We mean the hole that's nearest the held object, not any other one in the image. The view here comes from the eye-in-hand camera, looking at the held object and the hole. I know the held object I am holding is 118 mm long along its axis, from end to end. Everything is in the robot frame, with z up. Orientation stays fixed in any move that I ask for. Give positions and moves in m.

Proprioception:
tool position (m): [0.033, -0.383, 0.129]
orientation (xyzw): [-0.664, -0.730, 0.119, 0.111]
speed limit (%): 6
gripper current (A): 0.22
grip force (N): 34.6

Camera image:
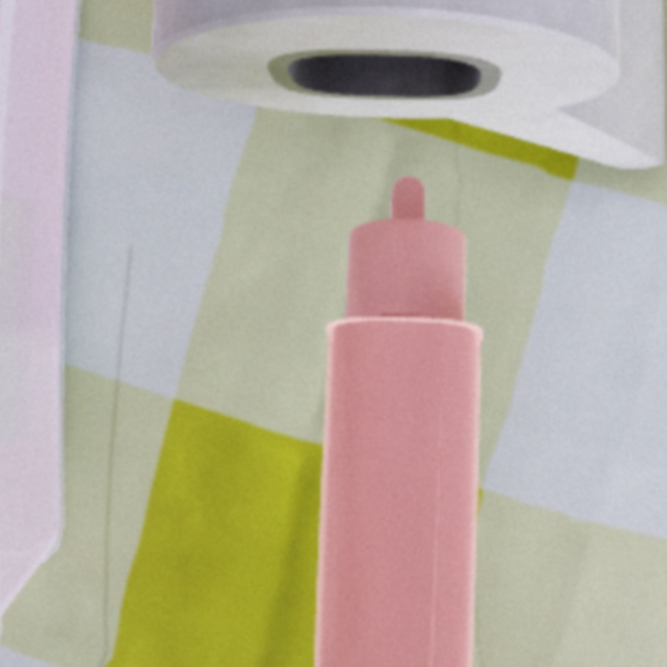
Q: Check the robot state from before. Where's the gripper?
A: [0.033, -0.383, 0.129]
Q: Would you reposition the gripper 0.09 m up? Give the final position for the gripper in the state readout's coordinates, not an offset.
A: [0.033, -0.383, 0.219]
